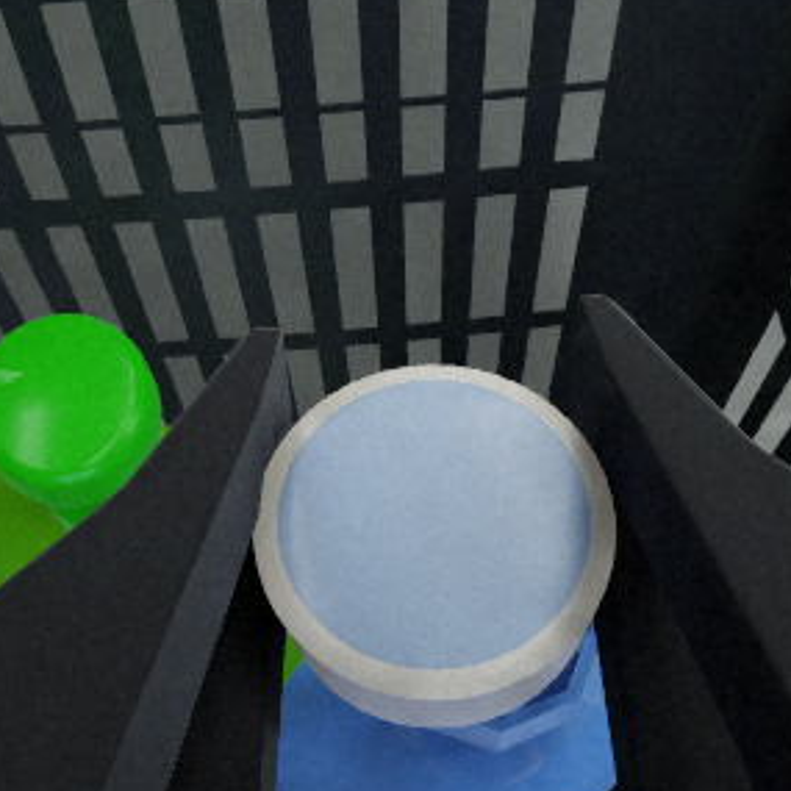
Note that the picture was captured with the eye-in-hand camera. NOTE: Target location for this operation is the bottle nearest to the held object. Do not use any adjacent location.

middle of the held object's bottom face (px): [437, 582]
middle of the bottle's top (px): [497, 628]
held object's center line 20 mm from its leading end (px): [434, 524]
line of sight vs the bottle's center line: 13.7°

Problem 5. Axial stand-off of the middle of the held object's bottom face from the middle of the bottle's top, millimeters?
Can't tell exactly when looking along the axis: about 8 to 23 mm. A side view would help.
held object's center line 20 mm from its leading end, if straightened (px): [433, 518]
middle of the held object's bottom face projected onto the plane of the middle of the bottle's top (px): [440, 630]
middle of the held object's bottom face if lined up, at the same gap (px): [502, 580]

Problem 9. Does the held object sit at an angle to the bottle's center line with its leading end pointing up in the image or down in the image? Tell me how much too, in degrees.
up, 1.6°

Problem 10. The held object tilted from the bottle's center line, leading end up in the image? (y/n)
yes

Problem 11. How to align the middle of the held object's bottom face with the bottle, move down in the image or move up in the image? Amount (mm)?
up, 0.3 mm

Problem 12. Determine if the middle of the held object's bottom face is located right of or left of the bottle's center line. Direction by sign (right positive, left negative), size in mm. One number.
-6.3

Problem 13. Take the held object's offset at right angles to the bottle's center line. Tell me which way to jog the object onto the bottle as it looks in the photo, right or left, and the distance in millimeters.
Right, 6.3 millimeters
